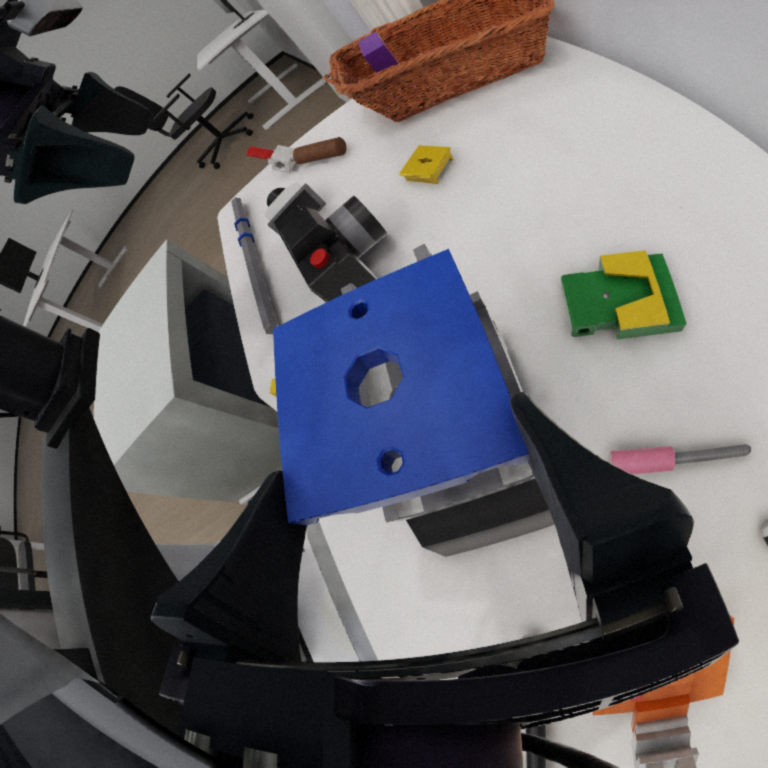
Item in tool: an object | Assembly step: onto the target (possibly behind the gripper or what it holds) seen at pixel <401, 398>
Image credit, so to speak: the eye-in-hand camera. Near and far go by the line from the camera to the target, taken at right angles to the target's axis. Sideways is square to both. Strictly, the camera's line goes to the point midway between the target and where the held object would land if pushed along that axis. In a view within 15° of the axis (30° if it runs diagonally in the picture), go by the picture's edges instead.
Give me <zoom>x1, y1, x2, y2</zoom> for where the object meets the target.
<zoom>240, 180, 630, 570</zoom>
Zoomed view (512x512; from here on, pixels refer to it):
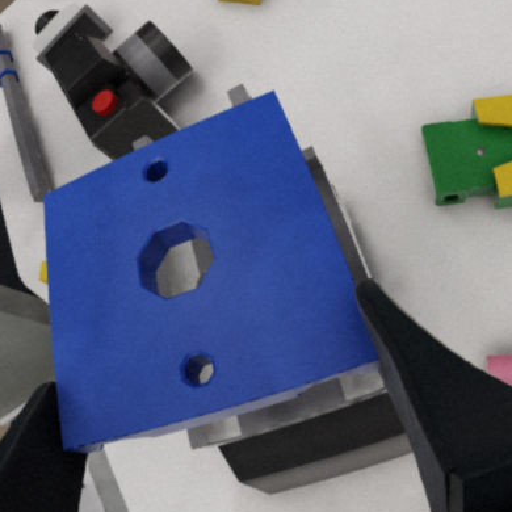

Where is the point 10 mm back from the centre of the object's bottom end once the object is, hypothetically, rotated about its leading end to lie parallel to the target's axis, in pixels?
[174, 264]

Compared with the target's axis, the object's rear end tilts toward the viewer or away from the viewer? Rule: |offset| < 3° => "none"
none

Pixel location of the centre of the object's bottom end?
[190, 274]

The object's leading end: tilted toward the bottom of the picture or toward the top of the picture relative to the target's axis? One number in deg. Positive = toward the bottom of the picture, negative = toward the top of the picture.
7.3

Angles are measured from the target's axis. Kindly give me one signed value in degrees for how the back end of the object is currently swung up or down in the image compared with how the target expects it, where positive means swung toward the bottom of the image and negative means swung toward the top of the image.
-7.3°

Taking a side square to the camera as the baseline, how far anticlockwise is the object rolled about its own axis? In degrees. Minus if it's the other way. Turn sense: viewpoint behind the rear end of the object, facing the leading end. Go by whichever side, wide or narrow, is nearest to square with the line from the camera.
-29.5

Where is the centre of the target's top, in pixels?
[212, 286]

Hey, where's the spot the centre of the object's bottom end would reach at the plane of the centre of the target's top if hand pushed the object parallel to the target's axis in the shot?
[211, 285]

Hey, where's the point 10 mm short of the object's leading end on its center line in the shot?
[177, 261]
